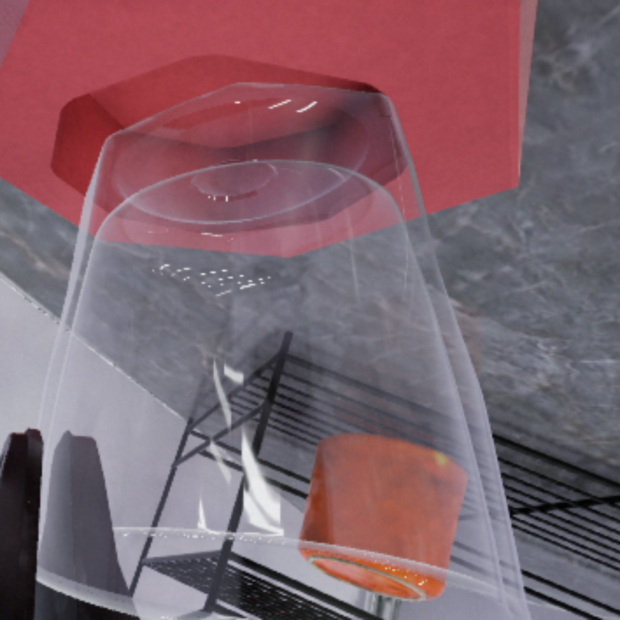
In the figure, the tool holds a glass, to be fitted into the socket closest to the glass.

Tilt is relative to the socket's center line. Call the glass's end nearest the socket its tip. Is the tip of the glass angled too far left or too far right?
Too far left

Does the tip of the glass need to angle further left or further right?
Further right

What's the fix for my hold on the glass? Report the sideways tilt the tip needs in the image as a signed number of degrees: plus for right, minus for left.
8°

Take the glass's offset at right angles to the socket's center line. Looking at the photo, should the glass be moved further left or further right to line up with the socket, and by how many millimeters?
Further left, 5.2 mm

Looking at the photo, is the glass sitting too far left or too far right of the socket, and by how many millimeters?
Too far right, 5.2 mm

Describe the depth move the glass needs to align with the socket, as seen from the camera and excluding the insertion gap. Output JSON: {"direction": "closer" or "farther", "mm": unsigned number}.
{"direction": "farther", "mm": 9.1}

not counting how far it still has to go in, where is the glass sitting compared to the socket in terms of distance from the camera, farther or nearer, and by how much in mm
nearer, 9.1 mm
